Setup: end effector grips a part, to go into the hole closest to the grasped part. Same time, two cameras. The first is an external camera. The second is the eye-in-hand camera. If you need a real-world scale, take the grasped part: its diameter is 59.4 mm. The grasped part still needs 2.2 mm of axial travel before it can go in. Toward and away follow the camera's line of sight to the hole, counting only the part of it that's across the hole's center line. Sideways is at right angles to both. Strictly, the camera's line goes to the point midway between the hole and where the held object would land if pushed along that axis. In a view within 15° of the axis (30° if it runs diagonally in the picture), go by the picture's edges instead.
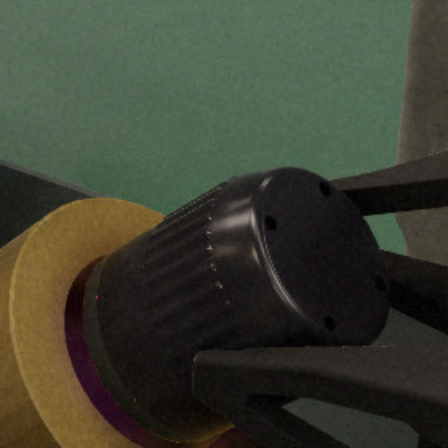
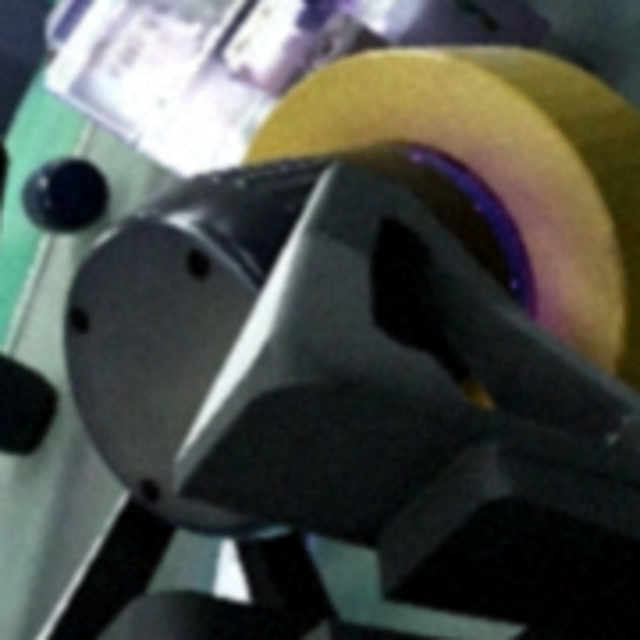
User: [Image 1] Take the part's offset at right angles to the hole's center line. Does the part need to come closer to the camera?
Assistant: Yes.

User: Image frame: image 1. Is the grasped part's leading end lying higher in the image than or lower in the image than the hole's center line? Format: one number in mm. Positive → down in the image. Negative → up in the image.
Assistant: -1

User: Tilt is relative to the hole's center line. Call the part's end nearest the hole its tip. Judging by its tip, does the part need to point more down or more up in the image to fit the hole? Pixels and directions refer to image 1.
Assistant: down
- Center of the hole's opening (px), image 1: [152, 352]
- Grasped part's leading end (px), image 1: [158, 345]
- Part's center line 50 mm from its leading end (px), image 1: [288, 275]
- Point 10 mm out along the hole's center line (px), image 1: [175, 337]
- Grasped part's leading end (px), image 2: [396, 288]
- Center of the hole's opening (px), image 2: [399, 290]
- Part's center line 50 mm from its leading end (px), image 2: [232, 359]
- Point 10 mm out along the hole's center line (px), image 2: [369, 301]
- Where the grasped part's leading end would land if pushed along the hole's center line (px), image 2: [403, 286]
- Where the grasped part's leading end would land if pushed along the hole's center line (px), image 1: [153, 348]

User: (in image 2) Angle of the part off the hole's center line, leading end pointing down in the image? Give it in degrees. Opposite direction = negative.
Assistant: -3

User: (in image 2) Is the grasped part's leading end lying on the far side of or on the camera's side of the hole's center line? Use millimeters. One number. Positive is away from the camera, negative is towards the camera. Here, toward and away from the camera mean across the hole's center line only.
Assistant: -1
